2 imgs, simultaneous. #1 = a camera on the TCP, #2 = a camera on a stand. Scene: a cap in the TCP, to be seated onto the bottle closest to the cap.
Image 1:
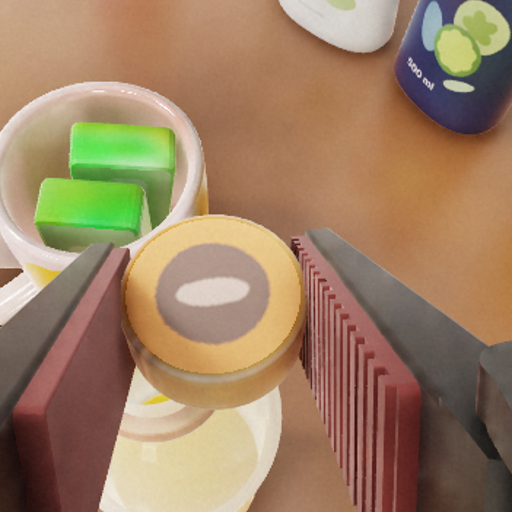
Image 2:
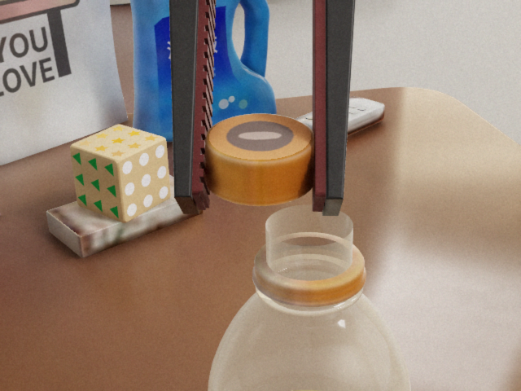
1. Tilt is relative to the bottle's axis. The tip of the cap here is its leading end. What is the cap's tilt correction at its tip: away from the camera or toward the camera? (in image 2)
The tip needs 5° toward the camera.
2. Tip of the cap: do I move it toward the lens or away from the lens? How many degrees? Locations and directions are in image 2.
Toward the lens, 5°
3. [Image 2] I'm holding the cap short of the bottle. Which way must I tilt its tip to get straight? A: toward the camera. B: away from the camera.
A
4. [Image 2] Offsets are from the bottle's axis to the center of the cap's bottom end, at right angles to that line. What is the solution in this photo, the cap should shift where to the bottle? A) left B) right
B
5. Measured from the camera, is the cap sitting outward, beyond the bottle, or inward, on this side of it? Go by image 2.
Outward
